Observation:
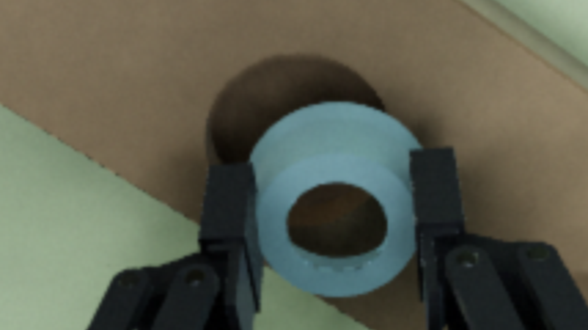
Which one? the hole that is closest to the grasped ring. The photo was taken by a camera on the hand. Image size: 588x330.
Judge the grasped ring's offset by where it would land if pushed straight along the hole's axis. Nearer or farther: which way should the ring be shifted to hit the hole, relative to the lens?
Nearer
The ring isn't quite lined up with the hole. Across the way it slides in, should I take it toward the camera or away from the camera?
toward
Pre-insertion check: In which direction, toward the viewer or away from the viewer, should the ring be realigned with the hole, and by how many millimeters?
Toward the viewer, 6.2 mm
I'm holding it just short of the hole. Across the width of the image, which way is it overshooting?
To the right.
